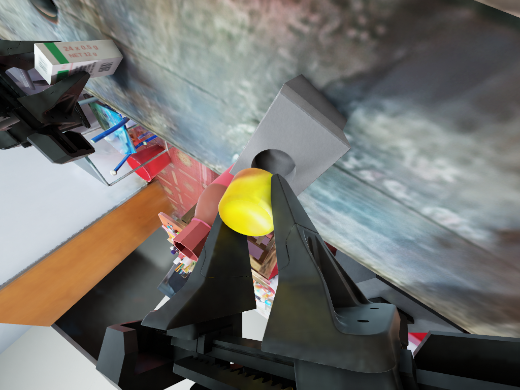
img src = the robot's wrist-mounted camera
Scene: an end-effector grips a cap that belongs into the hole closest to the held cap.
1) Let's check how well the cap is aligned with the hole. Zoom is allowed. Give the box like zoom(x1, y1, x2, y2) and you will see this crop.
zoom(180, 120, 310, 250)
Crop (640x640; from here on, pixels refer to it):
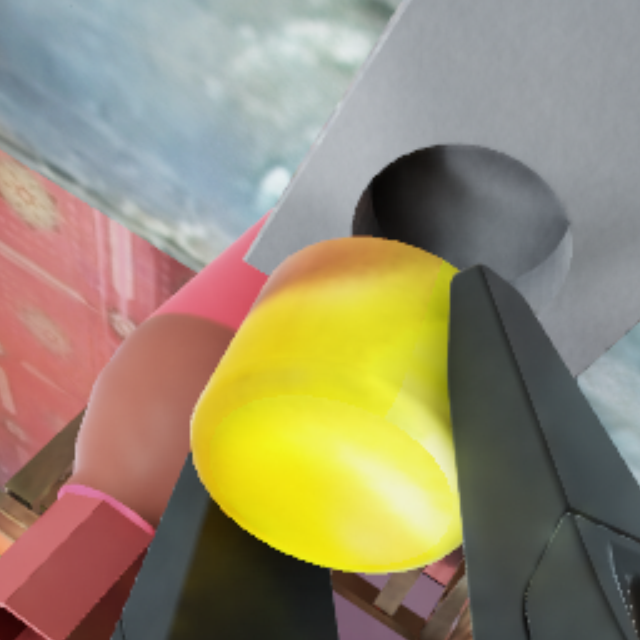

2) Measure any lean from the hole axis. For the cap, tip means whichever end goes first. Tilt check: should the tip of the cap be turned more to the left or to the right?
left

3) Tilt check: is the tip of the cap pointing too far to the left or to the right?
right

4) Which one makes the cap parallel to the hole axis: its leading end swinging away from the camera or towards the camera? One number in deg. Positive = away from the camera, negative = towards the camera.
3

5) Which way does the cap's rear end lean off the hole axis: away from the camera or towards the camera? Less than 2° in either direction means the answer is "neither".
Away

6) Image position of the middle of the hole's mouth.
[459, 247]

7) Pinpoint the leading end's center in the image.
[384, 337]

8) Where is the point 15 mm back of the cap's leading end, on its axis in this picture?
[355, 416]

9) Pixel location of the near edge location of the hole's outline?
[488, 148]

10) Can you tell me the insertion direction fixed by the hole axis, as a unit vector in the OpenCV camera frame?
[0.18, -0.63, 0.76]

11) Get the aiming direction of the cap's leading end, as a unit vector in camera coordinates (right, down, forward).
[0.22, -0.66, 0.72]

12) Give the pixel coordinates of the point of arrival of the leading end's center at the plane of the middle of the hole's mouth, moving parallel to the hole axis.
[417, 231]

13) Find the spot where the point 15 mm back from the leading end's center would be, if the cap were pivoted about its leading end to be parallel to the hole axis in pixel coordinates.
[360, 412]
